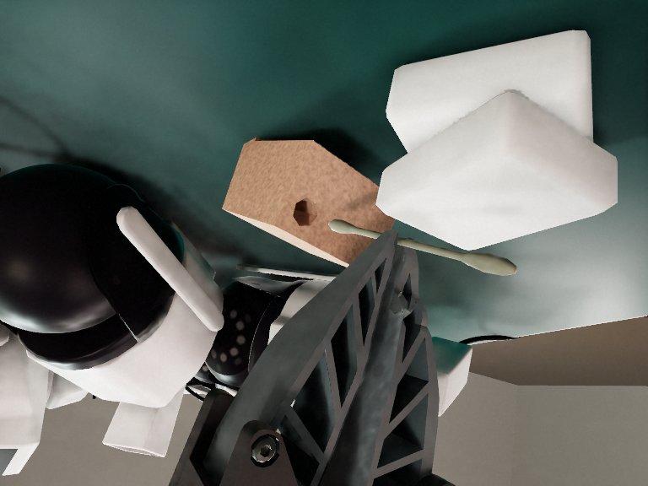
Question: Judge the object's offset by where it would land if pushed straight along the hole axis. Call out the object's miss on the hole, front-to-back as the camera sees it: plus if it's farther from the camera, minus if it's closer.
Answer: +5.8 mm
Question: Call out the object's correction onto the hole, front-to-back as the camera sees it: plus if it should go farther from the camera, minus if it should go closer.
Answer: -5.8 mm
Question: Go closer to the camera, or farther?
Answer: Closer.
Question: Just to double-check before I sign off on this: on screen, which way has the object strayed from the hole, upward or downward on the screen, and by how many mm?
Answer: Downward, 1.7 mm
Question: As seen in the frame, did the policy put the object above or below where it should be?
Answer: Below
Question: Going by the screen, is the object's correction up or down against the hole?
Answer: The correction is up on the screen.
